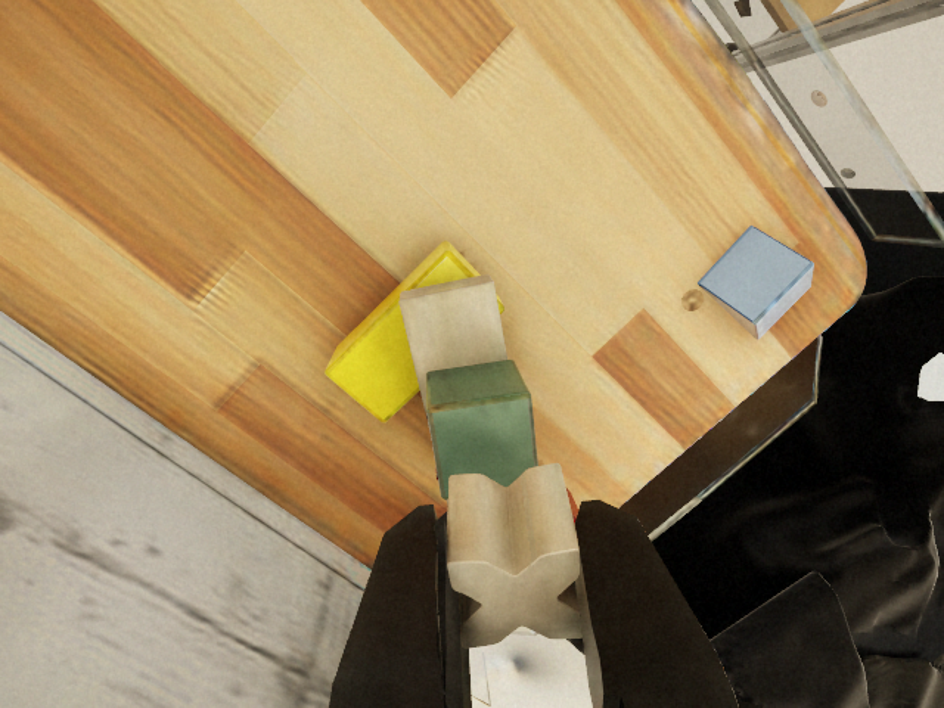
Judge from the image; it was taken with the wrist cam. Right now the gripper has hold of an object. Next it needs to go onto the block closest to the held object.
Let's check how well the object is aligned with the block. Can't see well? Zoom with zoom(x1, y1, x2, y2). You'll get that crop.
zoom(300, 320, 610, 630)
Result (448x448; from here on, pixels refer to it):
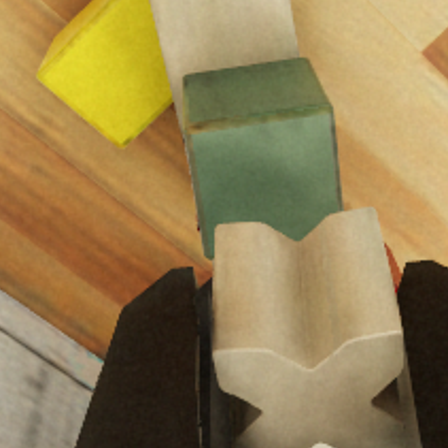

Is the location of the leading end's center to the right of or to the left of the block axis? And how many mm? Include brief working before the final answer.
Leading end at (301, 274), block at (268, 186)
Gap along the axis ≈ 29.0 mm
Pushed straight on, it lands at (279, 185)
Its miss has a component of 11.5 px right
Scale that way ≈ 5.17 px/mm
Offset = 11.5 / 5.17 = 2.2 mm
=> right, 2.2 mm

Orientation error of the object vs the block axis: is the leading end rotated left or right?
right

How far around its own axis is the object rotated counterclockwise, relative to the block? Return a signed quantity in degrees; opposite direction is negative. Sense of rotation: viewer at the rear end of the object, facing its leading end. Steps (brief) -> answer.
Across its leading end, its midline runs from (225, 282) to (379, 267)
Matched to the block, that would run from (225, 282) to (379, 267)
So it's rolled about 0°
=> 0

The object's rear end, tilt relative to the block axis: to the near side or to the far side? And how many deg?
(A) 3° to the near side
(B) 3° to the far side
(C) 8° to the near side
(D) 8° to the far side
D

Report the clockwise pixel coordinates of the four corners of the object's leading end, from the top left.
(214, 221), (375, 204), (382, 324), (235, 338)

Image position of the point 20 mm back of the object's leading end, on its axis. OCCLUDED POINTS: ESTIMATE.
(312, 380)

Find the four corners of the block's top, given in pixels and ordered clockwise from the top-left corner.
(182, 127), (335, 104), (348, 241), (204, 264)

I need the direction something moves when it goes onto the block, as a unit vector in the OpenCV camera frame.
[-0.08, -0.32, 0.94]

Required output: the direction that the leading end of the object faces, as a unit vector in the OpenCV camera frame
[-0.01, -0.46, 0.89]
